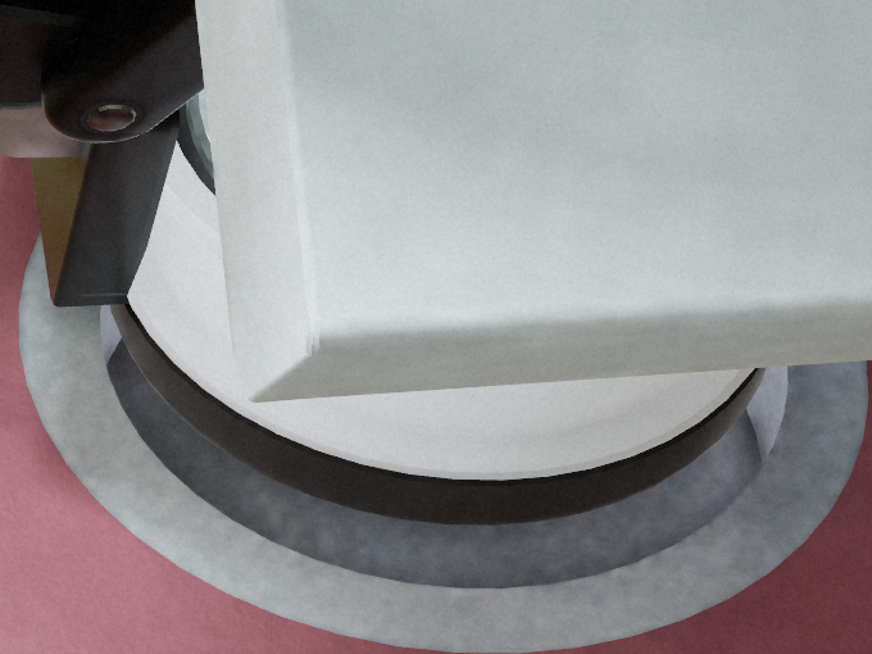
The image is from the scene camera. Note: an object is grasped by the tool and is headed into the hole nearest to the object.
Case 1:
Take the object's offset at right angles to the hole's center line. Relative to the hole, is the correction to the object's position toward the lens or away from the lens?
Toward the lens

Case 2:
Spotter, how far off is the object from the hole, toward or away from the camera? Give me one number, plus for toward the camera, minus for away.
-4 mm

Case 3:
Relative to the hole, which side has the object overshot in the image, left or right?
Left

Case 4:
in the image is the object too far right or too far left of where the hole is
too far left
